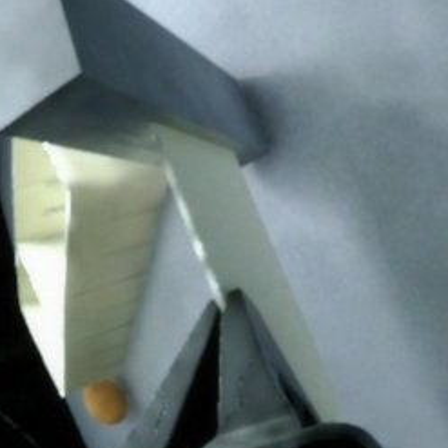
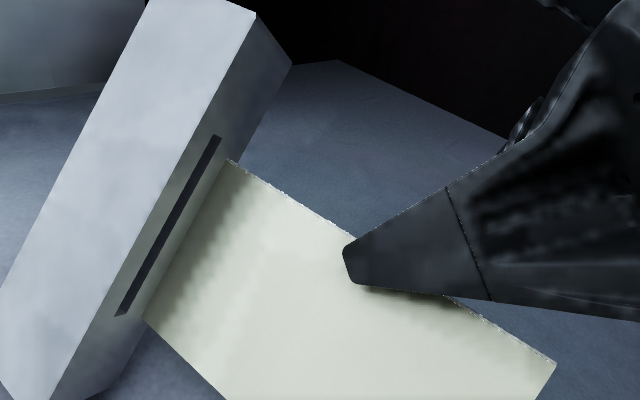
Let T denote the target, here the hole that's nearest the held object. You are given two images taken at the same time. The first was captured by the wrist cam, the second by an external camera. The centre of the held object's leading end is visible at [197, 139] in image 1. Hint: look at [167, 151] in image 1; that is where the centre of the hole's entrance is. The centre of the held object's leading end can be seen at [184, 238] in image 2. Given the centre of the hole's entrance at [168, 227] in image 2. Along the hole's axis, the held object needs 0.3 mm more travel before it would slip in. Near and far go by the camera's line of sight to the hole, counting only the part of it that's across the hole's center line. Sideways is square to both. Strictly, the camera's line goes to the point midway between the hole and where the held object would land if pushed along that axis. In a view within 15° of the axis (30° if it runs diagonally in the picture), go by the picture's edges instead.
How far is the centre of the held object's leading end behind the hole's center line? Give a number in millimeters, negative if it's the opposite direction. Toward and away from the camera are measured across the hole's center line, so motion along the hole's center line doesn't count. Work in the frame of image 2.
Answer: 11
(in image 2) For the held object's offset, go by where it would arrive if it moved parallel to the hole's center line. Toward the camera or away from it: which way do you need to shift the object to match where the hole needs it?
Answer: Toward
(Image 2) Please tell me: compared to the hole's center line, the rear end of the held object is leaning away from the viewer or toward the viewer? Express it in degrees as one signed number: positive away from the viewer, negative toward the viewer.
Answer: -1
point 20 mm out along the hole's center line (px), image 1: [188, 203]
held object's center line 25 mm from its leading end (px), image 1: [223, 205]
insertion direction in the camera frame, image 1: [-0.40, -0.89, 0.20]
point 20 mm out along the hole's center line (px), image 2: [210, 260]
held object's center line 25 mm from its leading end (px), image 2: [234, 277]
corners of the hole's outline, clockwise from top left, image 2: [213, 133], [222, 138], [126, 313], [113, 317]
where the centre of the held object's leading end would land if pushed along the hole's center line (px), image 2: [183, 238]
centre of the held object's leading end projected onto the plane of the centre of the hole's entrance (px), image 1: [197, 139]
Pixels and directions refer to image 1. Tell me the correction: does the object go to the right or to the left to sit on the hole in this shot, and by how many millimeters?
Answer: To the left, 11 millimeters
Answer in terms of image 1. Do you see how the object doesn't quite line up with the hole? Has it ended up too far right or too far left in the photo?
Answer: It's ended up too far right.
